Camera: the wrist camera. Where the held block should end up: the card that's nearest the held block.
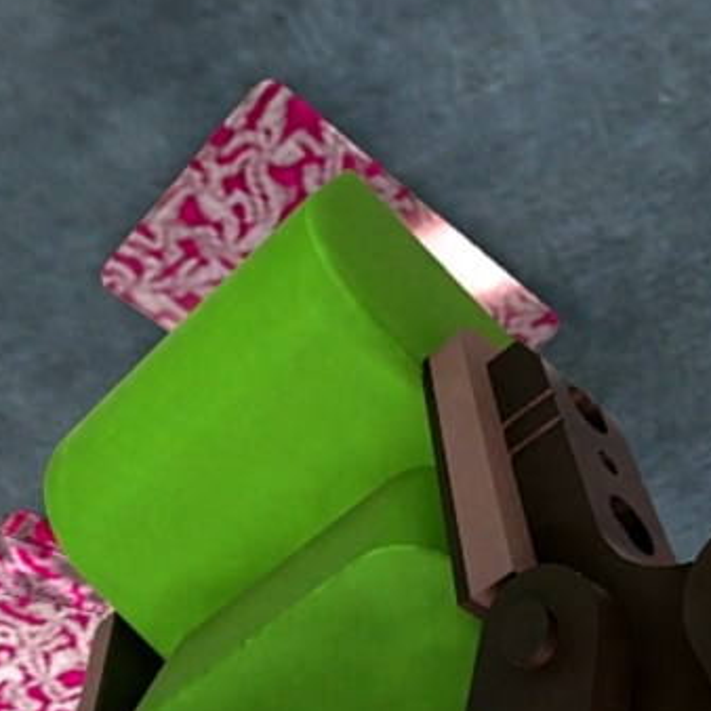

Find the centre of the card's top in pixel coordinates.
[339, 302]

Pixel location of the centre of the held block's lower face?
[355, 419]

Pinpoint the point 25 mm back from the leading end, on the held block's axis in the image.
[313, 496]

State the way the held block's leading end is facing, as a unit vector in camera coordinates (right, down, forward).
[0.24, -0.29, 0.93]

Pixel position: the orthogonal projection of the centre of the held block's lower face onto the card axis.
[360, 420]

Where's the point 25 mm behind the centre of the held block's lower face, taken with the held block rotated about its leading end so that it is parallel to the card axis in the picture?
[371, 516]

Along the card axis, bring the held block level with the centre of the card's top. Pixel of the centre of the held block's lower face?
[335, 300]

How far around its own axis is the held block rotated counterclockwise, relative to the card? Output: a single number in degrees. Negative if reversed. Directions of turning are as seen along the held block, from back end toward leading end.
-3

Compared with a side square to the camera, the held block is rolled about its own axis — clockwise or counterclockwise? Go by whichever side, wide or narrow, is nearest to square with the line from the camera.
Clockwise

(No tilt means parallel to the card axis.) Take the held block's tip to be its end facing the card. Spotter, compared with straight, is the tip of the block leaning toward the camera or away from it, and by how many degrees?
Away from the camera, 10°
